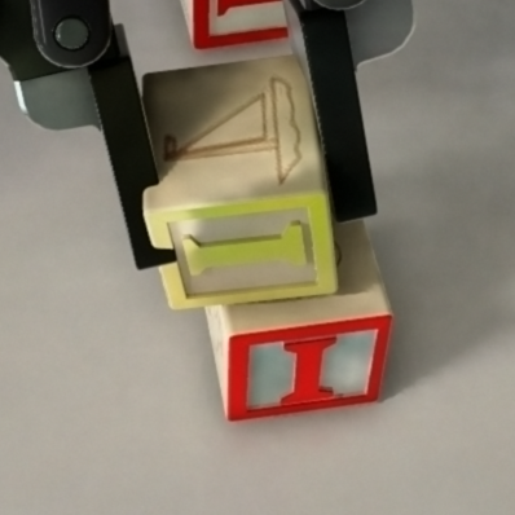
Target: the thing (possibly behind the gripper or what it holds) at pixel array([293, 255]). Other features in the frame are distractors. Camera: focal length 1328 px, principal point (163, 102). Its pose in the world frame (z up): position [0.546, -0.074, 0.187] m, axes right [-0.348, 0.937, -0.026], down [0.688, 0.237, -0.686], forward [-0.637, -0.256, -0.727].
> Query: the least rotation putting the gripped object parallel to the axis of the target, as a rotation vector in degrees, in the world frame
[-6, -4, 0]
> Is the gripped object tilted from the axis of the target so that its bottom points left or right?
right
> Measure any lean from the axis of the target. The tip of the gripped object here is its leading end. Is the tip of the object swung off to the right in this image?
Yes.
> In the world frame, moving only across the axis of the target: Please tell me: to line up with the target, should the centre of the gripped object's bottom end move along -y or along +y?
+y
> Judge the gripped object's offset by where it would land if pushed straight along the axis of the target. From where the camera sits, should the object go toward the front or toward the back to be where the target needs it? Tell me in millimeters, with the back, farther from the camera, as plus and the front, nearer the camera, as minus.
-3.1 mm
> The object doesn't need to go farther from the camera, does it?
No, it doesn't.
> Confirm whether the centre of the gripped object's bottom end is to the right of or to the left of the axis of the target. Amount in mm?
left, 8.5 mm
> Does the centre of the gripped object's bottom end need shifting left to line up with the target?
no
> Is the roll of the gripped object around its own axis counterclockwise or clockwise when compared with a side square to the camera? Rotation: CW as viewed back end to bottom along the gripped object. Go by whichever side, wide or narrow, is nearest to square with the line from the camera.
clockwise
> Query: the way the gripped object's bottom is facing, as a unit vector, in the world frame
[-0.07, 0.11, -0.99]
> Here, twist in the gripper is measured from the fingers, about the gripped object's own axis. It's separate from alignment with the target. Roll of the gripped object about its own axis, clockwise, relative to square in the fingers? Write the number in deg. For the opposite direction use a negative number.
8
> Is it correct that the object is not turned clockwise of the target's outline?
No
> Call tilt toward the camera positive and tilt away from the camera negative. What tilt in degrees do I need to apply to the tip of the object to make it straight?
+2°
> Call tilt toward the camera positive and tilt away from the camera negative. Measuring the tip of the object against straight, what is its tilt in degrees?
-2°
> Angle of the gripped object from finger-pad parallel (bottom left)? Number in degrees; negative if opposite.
0
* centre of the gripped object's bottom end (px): (248, 231)
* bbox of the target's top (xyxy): [199, 181, 395, 337]
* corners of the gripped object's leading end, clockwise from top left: (166, 174), (321, 156), (338, 294), (170, 311)
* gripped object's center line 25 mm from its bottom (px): (232, 145)
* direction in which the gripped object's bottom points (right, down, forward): [0.16, 0.66, 0.74]
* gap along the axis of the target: 2.3 mm
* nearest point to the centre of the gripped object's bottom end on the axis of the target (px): (294, 247)
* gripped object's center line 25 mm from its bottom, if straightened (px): (251, 140)
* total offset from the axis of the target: 9.0 mm
